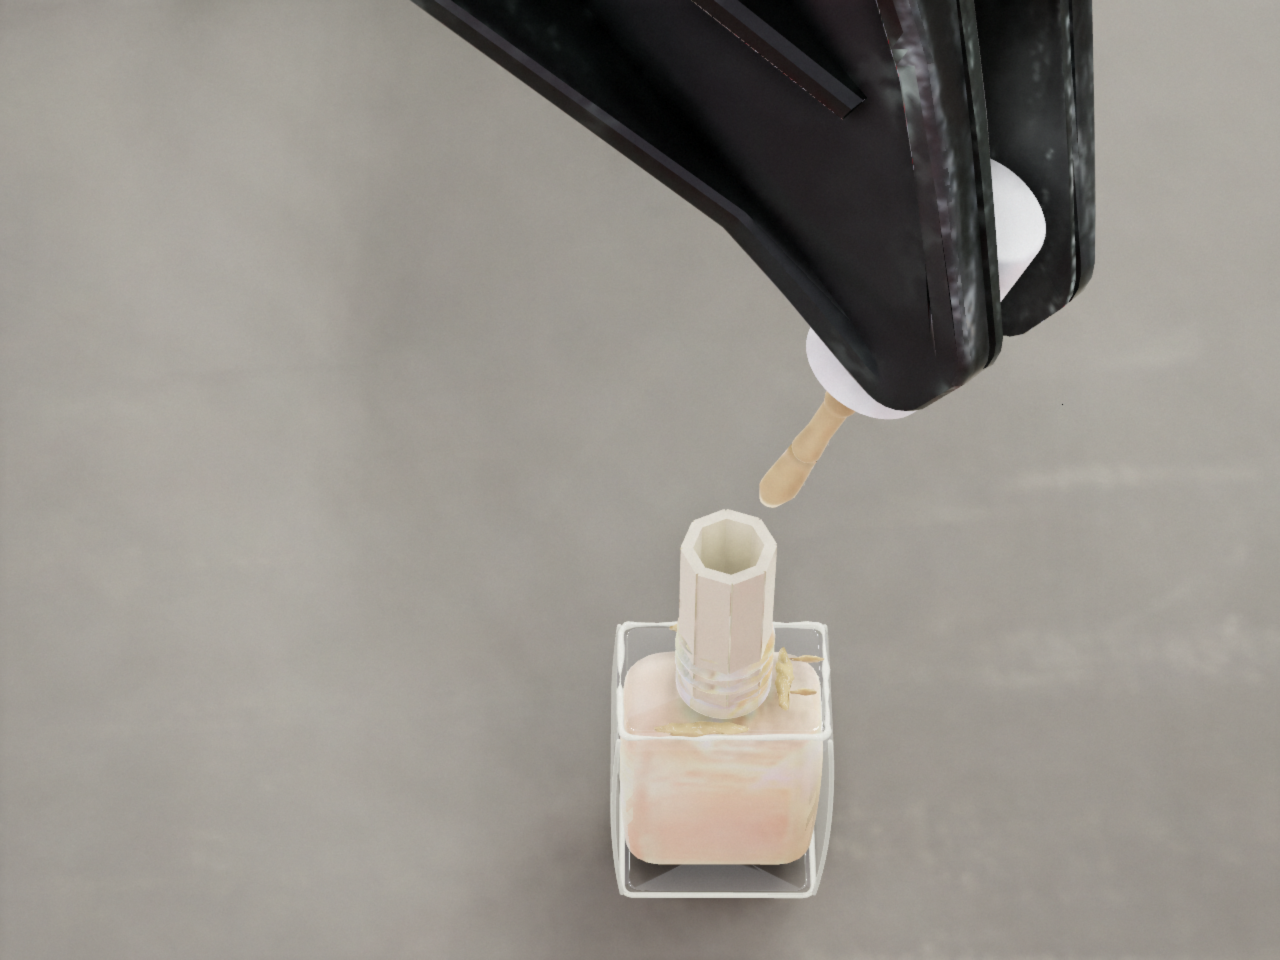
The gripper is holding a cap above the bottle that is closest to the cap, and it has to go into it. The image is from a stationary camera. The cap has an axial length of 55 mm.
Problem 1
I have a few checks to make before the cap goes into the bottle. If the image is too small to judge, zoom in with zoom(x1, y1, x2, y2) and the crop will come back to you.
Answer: zoom(640, 330, 950, 640)
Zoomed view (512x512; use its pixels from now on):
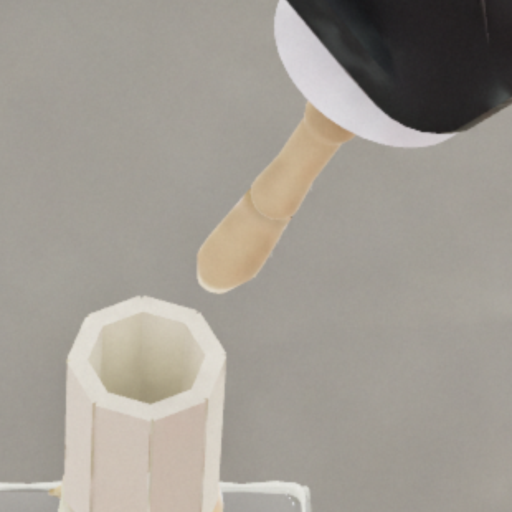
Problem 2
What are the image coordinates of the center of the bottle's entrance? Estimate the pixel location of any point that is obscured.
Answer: (146, 357)
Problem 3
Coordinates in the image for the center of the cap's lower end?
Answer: (213, 282)
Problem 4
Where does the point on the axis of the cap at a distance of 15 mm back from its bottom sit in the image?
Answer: (301, 160)
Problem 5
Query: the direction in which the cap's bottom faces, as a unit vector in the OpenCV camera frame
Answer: [-0.37, 0.56, 0.74]
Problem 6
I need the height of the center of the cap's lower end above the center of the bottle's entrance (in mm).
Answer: 4.1
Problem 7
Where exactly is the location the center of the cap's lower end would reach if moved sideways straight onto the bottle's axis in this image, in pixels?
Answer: (147, 321)
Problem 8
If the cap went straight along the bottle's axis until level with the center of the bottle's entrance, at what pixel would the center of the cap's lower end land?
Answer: (211, 318)
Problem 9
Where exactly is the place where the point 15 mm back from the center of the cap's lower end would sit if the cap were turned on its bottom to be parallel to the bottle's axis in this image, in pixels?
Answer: (221, 144)
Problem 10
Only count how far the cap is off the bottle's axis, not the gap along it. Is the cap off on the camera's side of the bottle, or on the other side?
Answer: the other side
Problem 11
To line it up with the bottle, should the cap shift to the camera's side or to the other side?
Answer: the camera's side
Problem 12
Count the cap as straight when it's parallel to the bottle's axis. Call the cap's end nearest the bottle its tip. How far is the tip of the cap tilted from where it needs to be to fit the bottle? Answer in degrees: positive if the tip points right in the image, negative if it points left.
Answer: -22°
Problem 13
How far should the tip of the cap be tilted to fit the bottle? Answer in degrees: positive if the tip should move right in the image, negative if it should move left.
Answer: +22°
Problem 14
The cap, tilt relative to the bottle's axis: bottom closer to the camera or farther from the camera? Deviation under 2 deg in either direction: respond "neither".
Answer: neither
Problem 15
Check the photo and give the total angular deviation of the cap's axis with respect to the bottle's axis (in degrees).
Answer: 22
